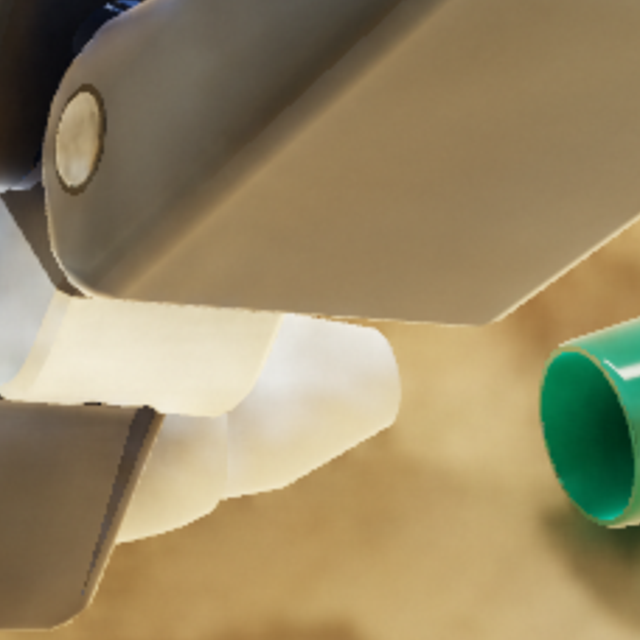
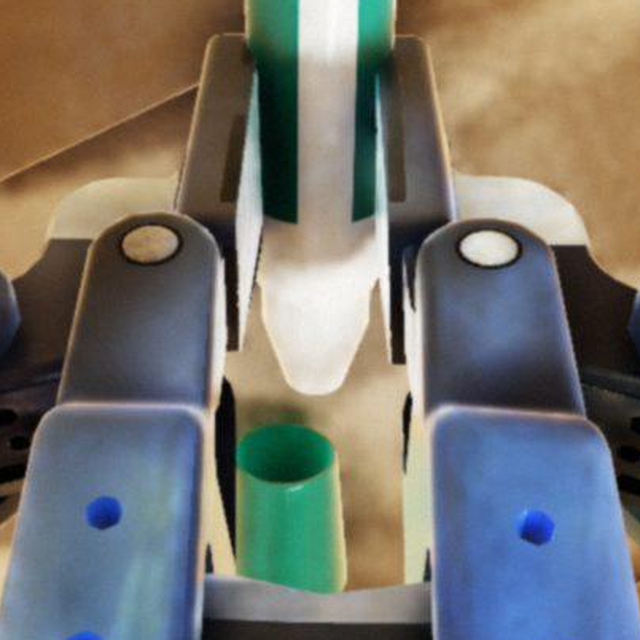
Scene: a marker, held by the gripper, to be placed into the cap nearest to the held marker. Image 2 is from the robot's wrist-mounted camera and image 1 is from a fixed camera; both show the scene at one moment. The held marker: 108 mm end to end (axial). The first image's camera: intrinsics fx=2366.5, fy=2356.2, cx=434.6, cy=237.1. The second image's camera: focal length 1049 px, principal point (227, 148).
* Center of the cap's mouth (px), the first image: (586, 435)
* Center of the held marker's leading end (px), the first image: (377, 377)
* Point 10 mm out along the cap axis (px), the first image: (483, 463)
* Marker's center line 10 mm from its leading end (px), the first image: (263, 397)
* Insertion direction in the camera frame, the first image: [0.88, -0.20, 0.44]
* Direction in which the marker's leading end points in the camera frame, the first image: [0.88, -0.13, 0.46]
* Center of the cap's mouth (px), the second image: (283, 453)
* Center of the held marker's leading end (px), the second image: (314, 377)
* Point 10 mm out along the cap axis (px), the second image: (282, 396)
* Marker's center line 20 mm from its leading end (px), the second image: (316, 251)
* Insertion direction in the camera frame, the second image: [0.04, 0.94, 0.33]
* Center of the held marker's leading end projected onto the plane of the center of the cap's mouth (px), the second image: (315, 485)
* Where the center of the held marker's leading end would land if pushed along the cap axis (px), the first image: (568, 329)

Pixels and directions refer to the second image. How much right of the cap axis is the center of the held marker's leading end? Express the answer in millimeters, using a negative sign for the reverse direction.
+4.7

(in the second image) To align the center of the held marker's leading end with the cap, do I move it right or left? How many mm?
4.7 mm left

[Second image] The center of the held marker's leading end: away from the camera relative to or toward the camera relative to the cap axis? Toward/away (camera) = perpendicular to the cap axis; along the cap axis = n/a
Toward

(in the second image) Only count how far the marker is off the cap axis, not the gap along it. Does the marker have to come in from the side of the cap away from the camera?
No

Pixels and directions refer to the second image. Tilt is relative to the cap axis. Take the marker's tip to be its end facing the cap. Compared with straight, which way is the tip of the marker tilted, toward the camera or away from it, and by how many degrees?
Away from the camera, 4°

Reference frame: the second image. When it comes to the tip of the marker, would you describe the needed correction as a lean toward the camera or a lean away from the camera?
Toward

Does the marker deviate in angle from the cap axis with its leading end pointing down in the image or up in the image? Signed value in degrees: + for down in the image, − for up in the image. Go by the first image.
+4
